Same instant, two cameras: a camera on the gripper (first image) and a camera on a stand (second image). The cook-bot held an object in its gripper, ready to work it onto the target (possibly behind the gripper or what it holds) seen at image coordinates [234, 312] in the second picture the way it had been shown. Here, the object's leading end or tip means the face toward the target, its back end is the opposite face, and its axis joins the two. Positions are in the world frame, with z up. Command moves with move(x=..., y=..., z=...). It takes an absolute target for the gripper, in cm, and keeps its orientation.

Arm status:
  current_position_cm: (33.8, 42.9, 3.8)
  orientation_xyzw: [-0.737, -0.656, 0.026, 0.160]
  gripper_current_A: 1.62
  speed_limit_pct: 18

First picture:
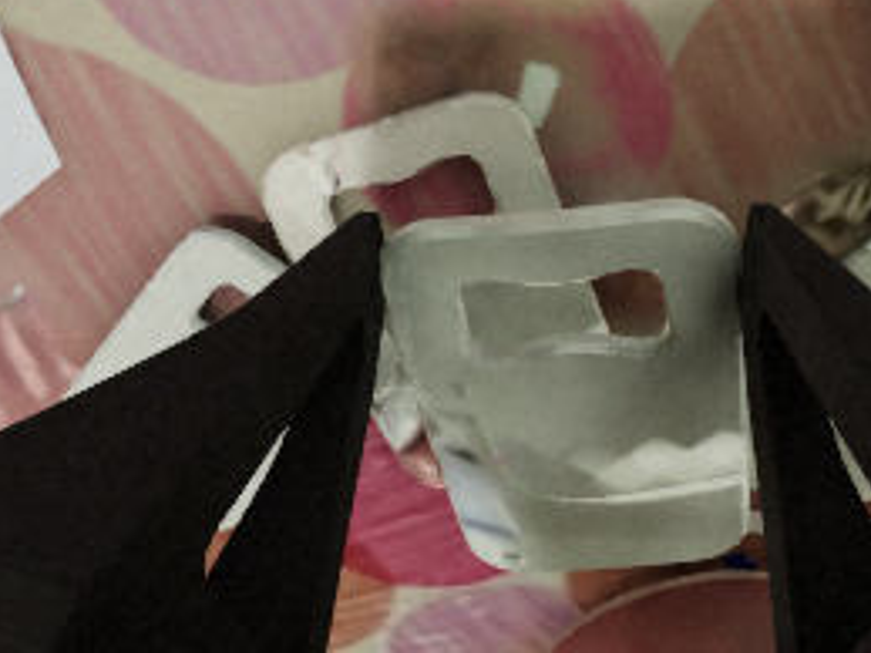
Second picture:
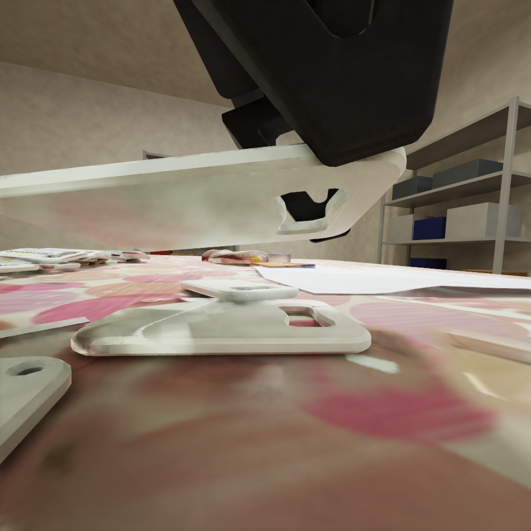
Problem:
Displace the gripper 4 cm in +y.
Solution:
move(x=33.8, y=46.9, z=3.8)
